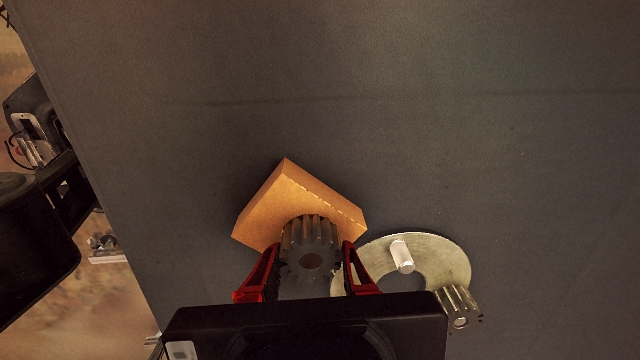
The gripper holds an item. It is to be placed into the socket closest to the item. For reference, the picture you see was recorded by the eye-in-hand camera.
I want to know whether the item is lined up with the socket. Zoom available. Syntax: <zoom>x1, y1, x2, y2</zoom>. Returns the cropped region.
<zoom>240, 170, 350, 280</zoom>
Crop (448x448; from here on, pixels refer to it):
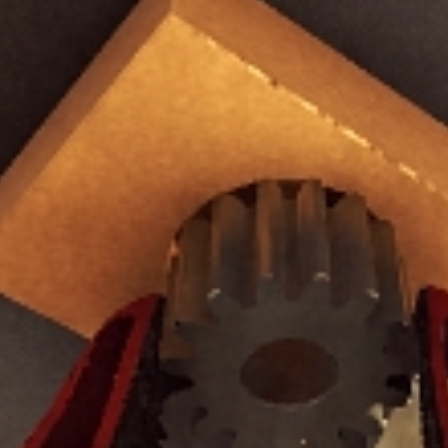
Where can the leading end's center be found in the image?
[287, 269]
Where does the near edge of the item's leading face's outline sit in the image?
[286, 174]
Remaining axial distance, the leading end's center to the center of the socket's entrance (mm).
2 mm
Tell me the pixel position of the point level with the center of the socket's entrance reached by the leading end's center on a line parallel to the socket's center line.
[287, 261]
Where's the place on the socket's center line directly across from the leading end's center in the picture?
[282, 282]
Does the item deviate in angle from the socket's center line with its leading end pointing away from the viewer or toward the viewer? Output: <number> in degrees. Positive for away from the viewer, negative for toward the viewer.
-1.2
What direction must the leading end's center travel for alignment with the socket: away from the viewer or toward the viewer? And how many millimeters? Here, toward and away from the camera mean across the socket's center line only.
3 mm away
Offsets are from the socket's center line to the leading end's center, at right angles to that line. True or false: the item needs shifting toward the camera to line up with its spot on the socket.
False
